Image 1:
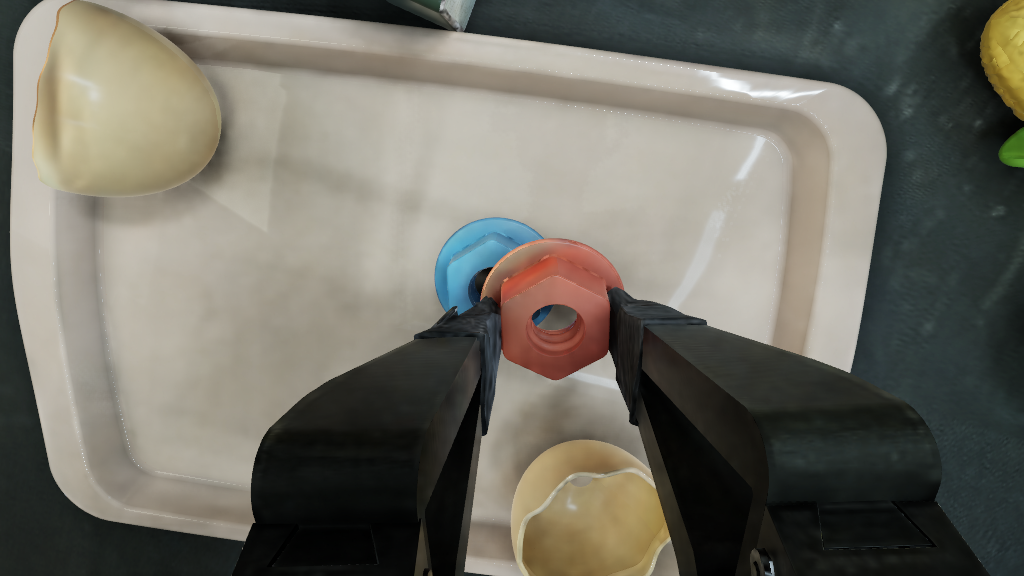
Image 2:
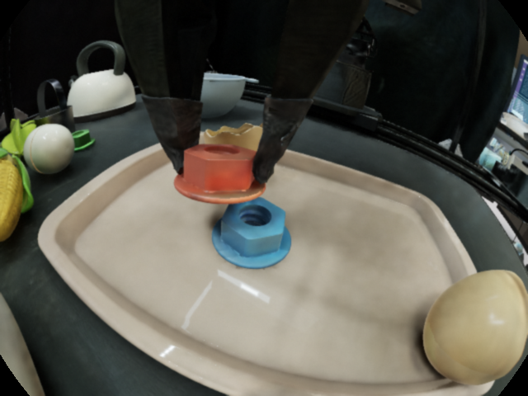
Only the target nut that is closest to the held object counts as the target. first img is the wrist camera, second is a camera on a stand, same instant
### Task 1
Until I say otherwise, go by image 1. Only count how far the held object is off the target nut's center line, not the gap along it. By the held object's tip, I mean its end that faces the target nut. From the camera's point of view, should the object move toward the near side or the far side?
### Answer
Toward the far side.
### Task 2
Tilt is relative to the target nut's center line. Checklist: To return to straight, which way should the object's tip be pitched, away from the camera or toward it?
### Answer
The tip should be pitched 9.7° away from the camera.
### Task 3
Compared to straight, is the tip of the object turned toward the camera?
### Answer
Yes
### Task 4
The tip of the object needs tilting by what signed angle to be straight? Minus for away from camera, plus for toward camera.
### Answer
-9.7°
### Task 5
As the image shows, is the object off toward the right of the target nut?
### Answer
Yes
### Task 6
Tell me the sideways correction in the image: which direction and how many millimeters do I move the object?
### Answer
Left, 14.8 mm
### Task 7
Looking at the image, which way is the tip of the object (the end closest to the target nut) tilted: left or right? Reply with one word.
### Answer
left
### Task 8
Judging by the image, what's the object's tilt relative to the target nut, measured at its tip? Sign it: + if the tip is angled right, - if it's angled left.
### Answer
-3.5°
